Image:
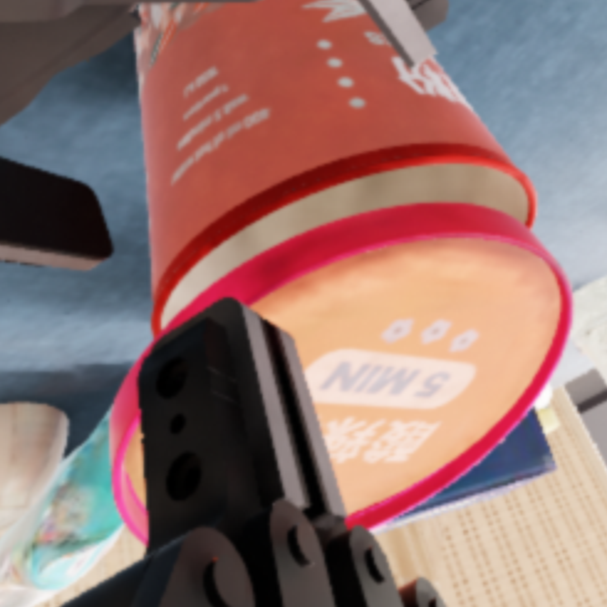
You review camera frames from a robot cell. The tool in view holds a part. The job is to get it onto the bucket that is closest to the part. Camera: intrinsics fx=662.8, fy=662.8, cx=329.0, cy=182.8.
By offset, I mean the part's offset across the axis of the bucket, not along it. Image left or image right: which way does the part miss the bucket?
Image left
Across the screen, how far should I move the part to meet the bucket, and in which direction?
10 mm to the right
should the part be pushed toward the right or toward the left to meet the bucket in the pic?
toward the right
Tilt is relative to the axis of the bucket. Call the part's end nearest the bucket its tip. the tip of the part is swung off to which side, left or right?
left
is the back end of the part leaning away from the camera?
no
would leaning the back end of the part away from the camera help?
yes
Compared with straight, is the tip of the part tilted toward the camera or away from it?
The tip is tilted 14° away from the camera.
